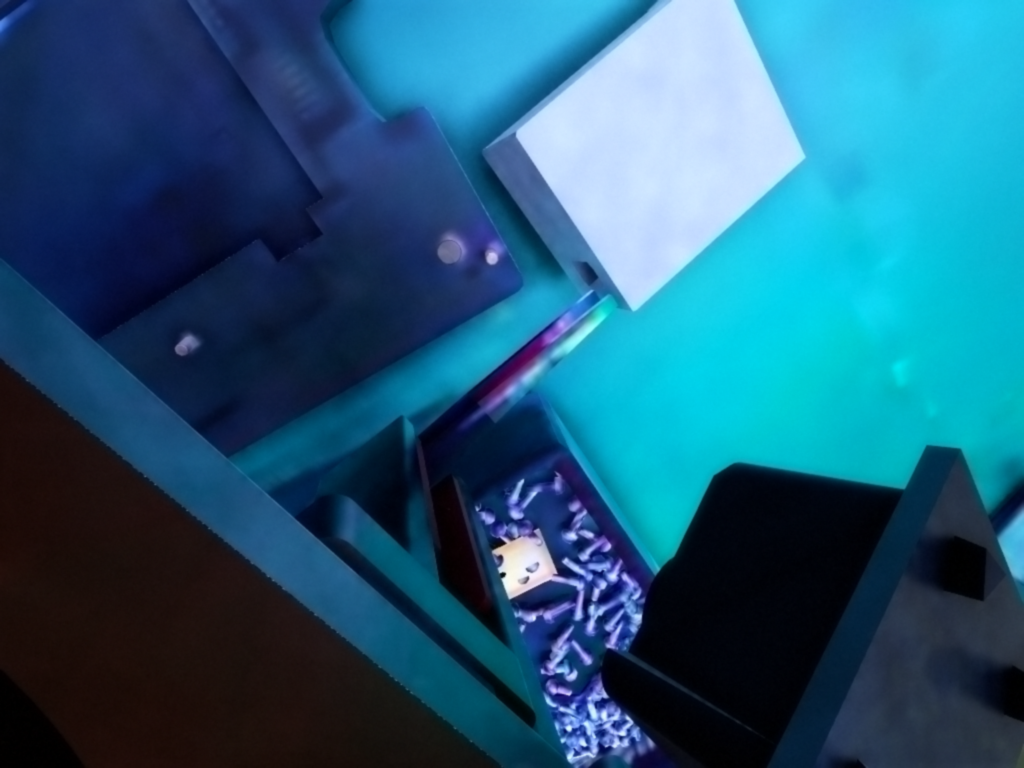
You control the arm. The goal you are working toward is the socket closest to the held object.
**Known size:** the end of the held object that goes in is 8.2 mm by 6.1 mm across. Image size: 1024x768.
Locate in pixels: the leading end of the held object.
(604, 297)

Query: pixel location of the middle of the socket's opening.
(587, 274)

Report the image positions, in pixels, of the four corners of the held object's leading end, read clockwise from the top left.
(591, 288), (611, 294), (618, 305), (598, 299)

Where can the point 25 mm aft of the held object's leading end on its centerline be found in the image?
(522, 371)

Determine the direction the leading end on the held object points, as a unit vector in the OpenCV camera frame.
[0.73, -0.67, 0.11]

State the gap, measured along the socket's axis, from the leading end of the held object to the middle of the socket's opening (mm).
1.1 mm

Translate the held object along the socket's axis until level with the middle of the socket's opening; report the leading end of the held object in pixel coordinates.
(608, 293)

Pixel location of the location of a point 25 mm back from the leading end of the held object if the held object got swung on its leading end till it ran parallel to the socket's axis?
(522, 370)

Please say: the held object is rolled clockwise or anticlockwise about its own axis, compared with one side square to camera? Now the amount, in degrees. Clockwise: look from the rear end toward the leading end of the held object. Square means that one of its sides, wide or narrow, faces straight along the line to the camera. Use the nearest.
clockwise, 29°

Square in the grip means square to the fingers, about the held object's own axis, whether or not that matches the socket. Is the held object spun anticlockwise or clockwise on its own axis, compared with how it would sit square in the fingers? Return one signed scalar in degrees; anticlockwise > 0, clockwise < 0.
-6

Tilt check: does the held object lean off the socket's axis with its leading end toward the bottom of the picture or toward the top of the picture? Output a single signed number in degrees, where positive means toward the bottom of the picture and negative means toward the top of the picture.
-1

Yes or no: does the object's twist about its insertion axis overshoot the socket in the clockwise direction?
Yes

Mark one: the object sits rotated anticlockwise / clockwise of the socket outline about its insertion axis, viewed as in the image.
clockwise

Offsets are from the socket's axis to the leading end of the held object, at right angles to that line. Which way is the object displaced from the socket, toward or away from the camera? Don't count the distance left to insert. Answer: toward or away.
toward

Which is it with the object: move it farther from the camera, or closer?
Move it farther from the camera, 1.8 mm.
